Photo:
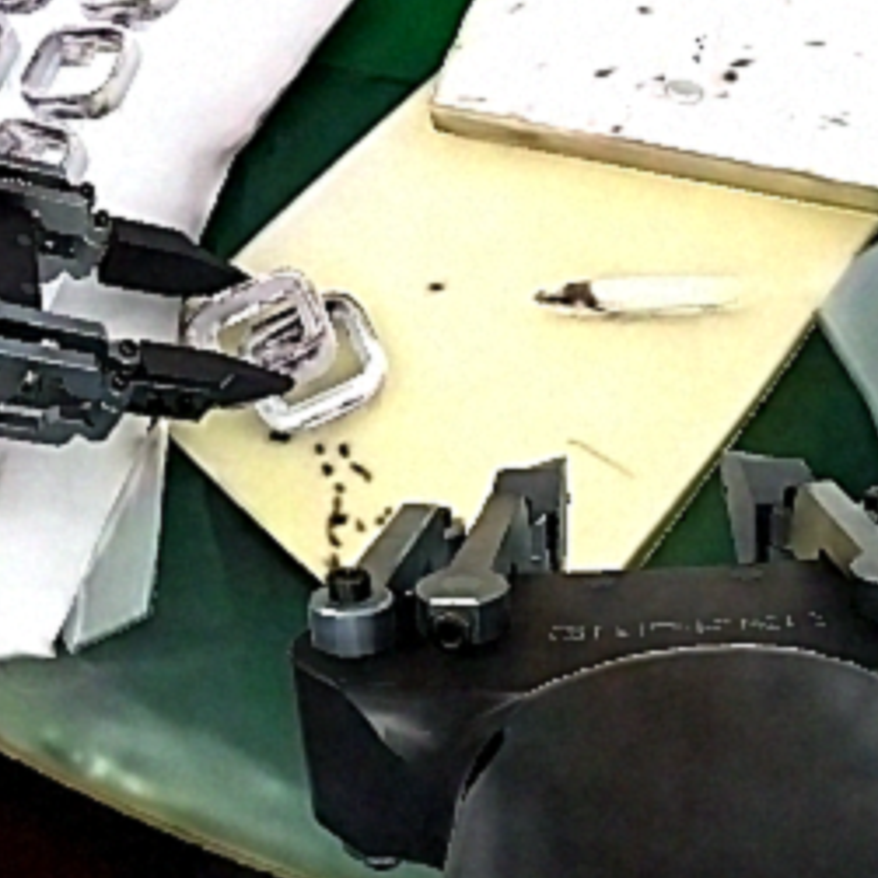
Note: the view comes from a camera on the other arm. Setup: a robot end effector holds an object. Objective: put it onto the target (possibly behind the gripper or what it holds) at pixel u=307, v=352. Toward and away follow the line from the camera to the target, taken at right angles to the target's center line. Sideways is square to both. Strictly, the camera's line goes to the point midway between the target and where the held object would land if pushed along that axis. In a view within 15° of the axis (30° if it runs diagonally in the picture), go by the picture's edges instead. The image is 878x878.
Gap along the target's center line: 10 mm
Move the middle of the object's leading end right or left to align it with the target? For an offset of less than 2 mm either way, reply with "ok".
Right
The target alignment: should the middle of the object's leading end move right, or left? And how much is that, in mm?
Right, 12 mm
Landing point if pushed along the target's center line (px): (272, 358)
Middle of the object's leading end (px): (264, 345)
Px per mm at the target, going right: 2.8
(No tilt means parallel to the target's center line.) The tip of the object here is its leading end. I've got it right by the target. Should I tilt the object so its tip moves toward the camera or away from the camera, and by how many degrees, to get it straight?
Tip away from the camera, 7°
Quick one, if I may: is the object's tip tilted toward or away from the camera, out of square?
Toward
